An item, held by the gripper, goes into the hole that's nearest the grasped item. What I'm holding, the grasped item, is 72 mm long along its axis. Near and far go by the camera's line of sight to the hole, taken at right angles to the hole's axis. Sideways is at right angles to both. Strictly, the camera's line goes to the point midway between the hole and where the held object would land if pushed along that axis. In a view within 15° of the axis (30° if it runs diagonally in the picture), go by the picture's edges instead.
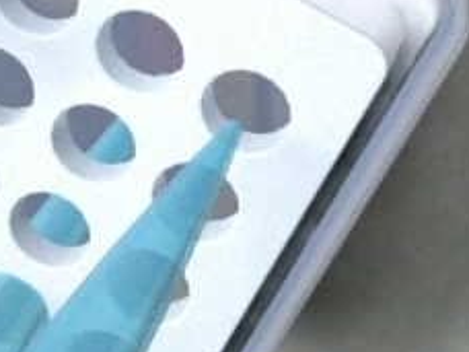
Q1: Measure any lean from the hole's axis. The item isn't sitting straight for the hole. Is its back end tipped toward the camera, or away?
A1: Toward
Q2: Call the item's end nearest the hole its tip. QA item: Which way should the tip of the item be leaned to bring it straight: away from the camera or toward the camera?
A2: The tip should be leaned 3° toward the camera.
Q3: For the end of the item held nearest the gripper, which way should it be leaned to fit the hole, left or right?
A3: right
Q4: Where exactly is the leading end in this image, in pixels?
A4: (234, 128)
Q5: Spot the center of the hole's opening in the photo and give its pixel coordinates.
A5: (245, 113)
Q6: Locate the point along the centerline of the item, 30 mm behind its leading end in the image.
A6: (117, 309)
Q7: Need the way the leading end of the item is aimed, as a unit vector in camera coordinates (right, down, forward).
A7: [0.29, -0.24, 0.93]
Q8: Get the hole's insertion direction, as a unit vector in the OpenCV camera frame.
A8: [0.27, -0.31, 0.91]
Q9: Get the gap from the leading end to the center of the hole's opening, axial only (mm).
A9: 2.4 mm
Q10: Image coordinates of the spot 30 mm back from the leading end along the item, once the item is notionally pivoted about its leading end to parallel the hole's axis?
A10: (125, 339)
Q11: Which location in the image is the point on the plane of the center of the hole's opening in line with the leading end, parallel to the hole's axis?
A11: (241, 115)
